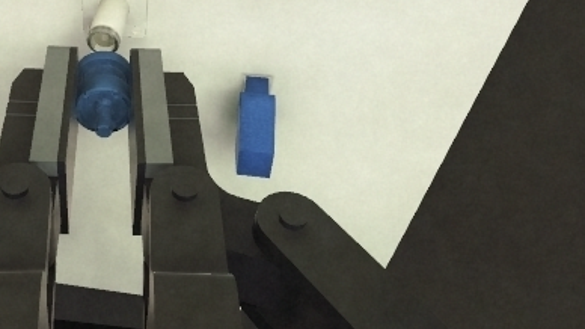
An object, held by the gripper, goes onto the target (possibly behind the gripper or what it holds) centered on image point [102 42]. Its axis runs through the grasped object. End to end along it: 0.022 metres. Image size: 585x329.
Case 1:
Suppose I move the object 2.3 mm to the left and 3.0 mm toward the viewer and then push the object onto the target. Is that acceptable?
Not yet. Tilt the object's tail end 9 degrees to the left and 6 degrees away from the viewer, pivoting on its leading end. Then make that move, and guide it straight on.
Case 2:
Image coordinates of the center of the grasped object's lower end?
(103, 73)
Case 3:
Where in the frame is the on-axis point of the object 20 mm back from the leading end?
(103, 127)
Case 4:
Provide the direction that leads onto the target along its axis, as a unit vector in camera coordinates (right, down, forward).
[0.13, -0.66, 0.74]
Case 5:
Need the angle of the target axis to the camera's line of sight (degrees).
38 degrees
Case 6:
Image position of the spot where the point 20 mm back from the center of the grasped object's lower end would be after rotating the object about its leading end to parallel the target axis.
(87, 130)
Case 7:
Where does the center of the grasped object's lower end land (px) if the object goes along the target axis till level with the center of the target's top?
(109, 54)
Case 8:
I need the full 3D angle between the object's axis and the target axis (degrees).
10 degrees
